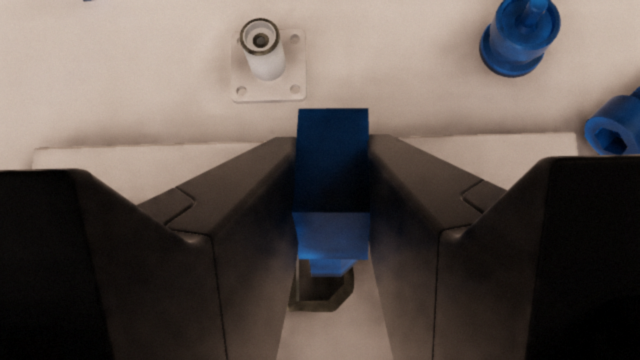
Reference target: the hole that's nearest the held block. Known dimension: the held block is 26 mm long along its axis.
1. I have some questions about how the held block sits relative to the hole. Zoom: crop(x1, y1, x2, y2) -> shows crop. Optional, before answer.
crop(260, 60, 500, 300)
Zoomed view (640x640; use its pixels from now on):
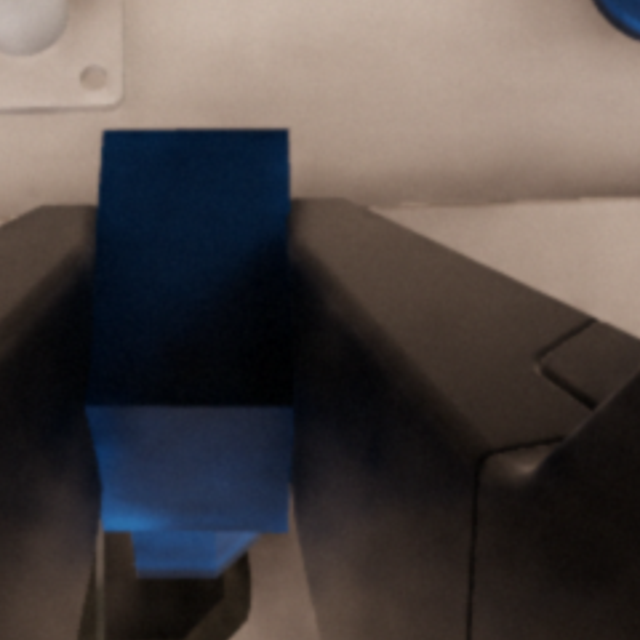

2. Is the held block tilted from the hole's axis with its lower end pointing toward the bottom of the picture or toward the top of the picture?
Down

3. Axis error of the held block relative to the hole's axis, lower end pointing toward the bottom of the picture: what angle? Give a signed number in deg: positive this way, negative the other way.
+22

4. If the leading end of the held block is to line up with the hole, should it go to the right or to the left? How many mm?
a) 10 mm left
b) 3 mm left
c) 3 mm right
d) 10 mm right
b

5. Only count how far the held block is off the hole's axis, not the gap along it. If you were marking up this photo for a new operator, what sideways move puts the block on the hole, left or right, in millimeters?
Left, 3 mm

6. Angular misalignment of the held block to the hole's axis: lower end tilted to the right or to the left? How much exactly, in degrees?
0 degrees

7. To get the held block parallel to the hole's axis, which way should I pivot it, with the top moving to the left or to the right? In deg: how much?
0 degrees

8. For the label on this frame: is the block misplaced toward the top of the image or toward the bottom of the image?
Top

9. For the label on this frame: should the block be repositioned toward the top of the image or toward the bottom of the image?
Bottom
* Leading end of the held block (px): (201, 469)
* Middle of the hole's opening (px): (158, 519)
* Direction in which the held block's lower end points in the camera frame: [0.05, 0.57, 0.82]
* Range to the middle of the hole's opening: 12.8 cm
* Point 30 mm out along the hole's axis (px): (136, 470)
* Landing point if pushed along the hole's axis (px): (203, 480)
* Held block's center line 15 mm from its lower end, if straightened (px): (197, 439)
